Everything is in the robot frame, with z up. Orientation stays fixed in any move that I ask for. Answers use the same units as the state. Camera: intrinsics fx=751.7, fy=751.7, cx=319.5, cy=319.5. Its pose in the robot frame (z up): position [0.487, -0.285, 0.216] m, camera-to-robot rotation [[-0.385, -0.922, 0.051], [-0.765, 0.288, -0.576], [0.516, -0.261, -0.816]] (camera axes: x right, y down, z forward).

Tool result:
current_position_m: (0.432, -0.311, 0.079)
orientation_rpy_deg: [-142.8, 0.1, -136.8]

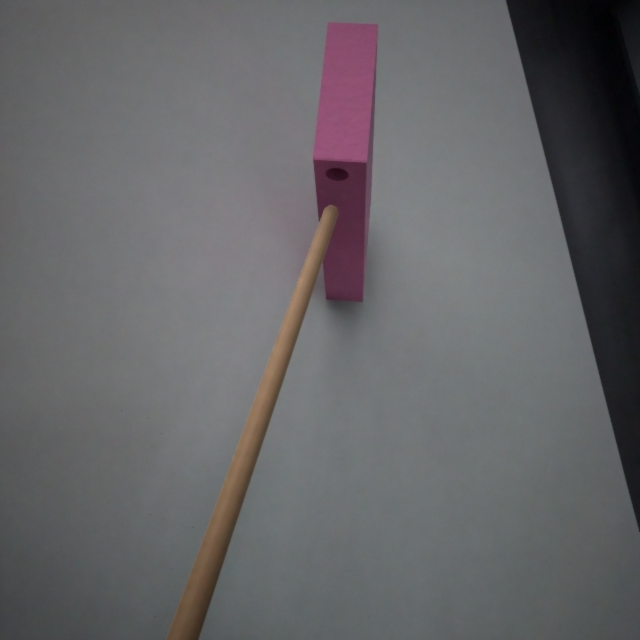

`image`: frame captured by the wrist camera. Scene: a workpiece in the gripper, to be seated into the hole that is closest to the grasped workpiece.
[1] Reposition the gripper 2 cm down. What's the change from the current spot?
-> (0.000, 0.000, -0.020)

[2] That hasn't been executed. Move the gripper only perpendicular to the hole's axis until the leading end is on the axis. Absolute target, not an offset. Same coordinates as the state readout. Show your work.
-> Now at (0.432, -0.311, 0.079)
Move by (0.001, 0.002, 0.004)
x: 0.432 + 0.001 = 0.433
y: -0.311 + 0.002 = -0.309
z: 0.079 + 0.004 = 0.083
Answer: (0.433, -0.309, 0.083)
